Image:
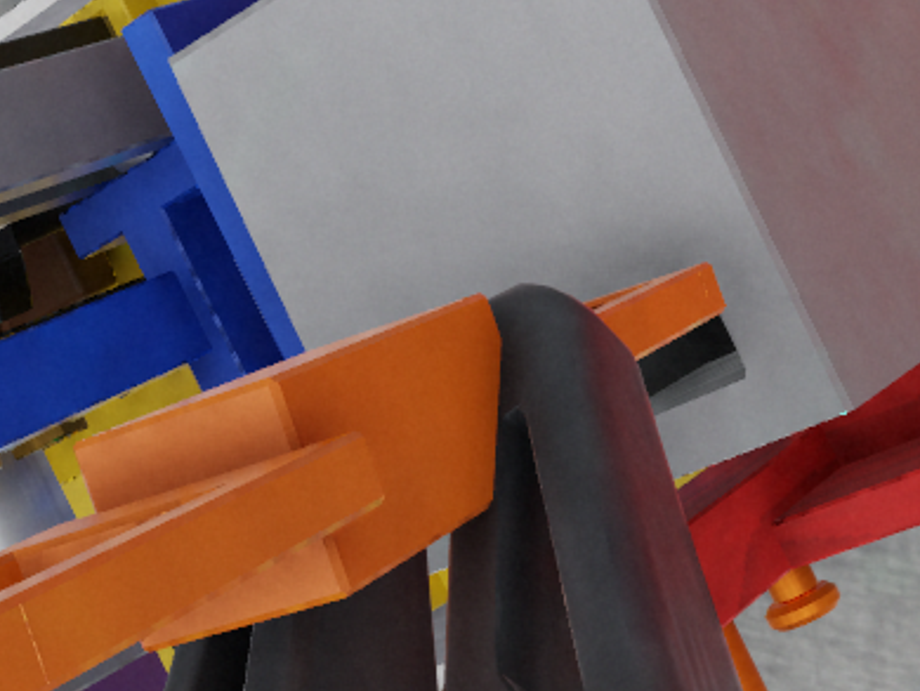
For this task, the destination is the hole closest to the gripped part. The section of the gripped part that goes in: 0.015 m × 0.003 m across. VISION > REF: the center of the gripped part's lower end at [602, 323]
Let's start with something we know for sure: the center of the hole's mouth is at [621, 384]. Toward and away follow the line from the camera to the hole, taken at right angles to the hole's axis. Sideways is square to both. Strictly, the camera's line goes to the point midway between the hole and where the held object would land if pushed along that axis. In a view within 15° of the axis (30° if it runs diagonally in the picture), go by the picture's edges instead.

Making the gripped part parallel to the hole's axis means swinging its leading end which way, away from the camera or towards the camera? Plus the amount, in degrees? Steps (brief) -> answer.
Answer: Leading end at [602, 323]
50 mm back along its center line: [173, 535]
If it were straight, that would be at [9, 633]
The difference has a component of 172.2 px towards the camera
At about 17.54 px/mm, that's 172.2 / 17.54 = 9.8 mm
Its tail end leans asin(9.8 / 50) = 11° that way, so its leading end points away from the camera
So: towards, 11 degrees
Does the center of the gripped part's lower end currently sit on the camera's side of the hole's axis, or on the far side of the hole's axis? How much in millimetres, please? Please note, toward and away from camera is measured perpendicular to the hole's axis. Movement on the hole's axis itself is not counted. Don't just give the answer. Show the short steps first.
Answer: Leading end at [602, 323], hole at [621, 384]
Gap along the axis ≈ 9.2 mm
Pushed straight in, it lands at [674, 285]
Its miss has a component of 95.2 px towards the camera
Scale that way ≈ 13.74 px/mm
Offset = 95.2 / 13.74 = 6.9 mm
So: camera's side, 6.9 mm
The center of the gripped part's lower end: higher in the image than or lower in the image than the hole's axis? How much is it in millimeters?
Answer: higher, 3.8 mm
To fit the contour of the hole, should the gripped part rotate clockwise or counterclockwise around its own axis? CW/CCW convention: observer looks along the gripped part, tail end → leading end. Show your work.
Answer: Across its leading end, its midline runs from [593, 298] to [610, 347]
Matched to the hole, that would run from [591, 299] to [613, 346]
So it's rolled about 6° clockwise
So: counterclockwise
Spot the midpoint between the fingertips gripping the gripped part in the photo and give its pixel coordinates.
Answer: [409, 346]
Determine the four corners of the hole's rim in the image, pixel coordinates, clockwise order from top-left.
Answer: [501, 392], [712, 299], [749, 376], [536, 464]
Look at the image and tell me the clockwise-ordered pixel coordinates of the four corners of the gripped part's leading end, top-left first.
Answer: [481, 335], [711, 259], [728, 309], [498, 383]
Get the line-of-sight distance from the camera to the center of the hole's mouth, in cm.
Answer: 14.4 cm
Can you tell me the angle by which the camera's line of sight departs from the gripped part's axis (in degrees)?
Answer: 21 degrees
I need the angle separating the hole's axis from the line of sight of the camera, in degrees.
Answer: 33 degrees
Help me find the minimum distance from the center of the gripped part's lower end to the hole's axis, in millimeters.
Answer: 7.9 mm
